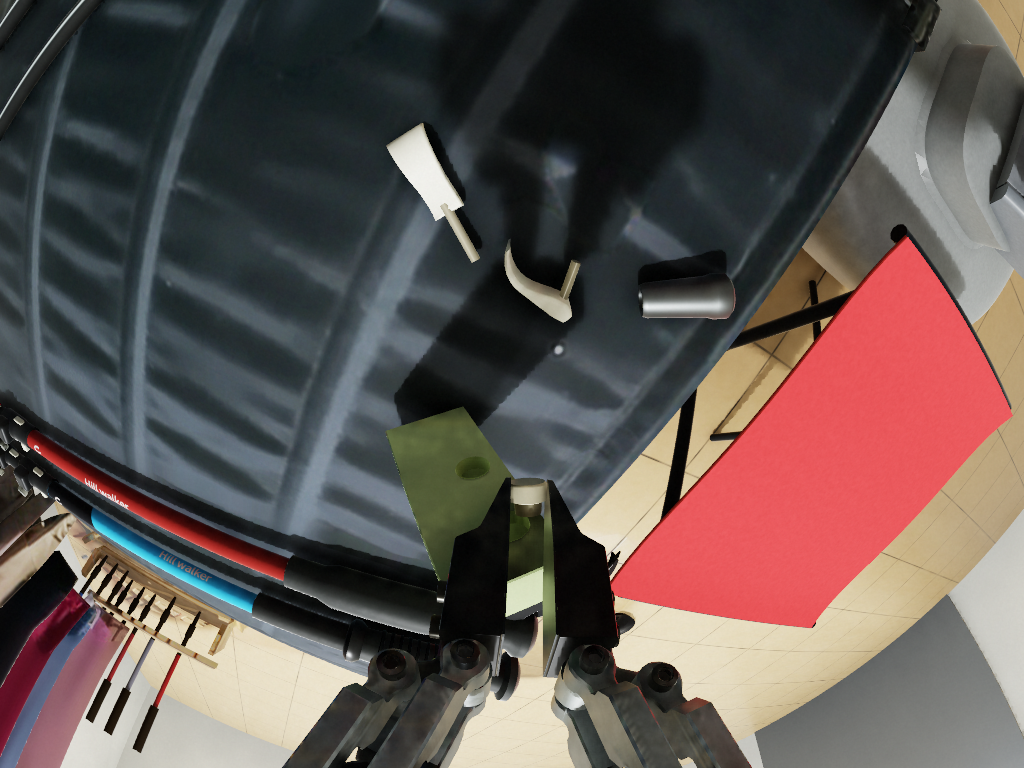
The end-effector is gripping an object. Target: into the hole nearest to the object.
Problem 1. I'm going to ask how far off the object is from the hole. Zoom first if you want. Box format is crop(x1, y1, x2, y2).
crop(450, 440, 600, 590)
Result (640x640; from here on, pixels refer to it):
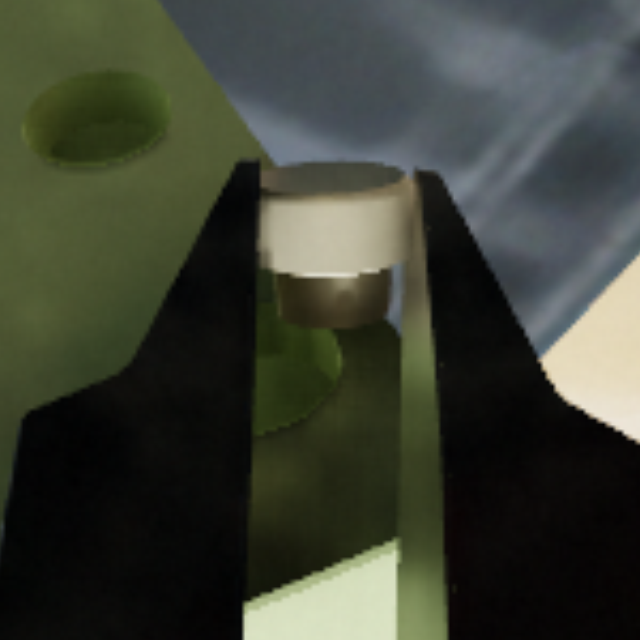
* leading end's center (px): (333, 312)
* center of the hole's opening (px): (250, 366)
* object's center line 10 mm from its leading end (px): (329, 176)
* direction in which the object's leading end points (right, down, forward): [0.04, 1.00, 0.00]
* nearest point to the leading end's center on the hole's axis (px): (241, 314)
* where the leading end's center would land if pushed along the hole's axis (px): (340, 365)
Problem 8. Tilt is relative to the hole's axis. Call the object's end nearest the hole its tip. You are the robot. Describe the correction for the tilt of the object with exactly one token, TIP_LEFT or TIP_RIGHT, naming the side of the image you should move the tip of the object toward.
TIP_RIGHT
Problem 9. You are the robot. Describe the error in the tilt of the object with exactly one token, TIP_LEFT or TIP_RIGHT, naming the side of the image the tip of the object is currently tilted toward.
TIP_LEFT
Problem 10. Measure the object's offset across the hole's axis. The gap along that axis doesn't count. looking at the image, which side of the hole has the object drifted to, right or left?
right
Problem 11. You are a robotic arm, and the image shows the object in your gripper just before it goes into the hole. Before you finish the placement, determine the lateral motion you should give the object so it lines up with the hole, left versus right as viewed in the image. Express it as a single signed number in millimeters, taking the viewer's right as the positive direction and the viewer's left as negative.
-6.5 mm
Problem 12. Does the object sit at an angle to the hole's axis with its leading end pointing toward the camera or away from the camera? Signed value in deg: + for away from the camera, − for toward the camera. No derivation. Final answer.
-28
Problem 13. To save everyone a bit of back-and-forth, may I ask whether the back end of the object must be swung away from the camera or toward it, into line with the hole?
Toward
